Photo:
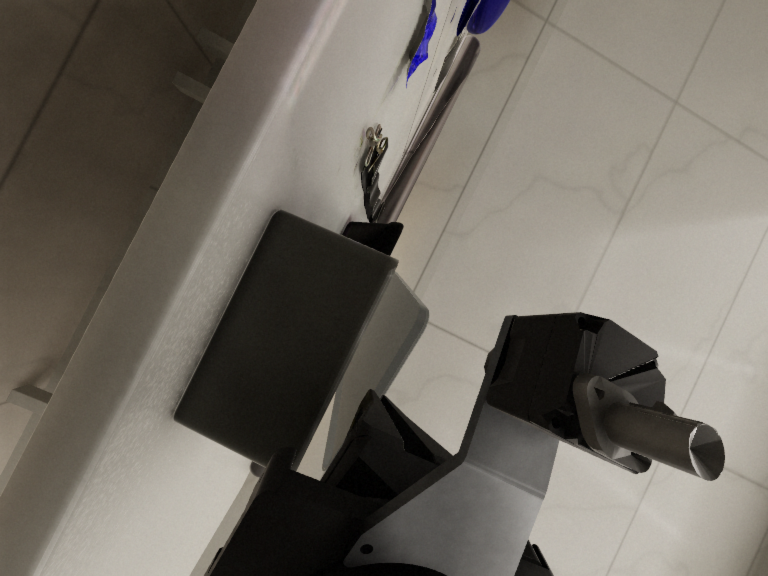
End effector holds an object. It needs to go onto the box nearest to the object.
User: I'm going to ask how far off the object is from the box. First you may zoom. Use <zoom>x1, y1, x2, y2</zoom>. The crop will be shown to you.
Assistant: <zoom>120, 126, 570, 576</zoom>
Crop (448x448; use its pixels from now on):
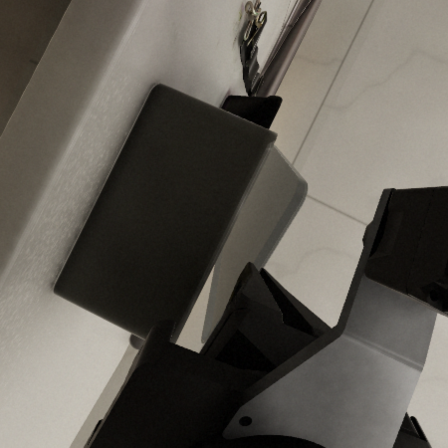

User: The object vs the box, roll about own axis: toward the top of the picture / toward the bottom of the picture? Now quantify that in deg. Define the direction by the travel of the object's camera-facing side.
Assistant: down, 9 degrees

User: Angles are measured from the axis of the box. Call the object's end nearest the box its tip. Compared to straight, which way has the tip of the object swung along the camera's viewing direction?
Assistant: Toward the camera

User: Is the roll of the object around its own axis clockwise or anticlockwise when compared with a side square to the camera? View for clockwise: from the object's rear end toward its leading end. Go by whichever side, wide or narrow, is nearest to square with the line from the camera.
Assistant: anticlockwise

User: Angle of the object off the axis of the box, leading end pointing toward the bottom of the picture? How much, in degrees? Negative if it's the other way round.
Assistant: -1
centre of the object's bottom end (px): [245, 212]
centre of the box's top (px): [231, 207]
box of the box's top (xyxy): [164, 130, 280, 365]
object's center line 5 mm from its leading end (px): [250, 214]
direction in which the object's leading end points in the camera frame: [-0.87, -0.47, -0.16]
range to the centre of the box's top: 24.2 cm
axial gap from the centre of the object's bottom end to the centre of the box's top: 17.9 mm
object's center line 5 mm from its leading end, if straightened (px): [250, 214]
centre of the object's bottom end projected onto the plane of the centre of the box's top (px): [230, 205]
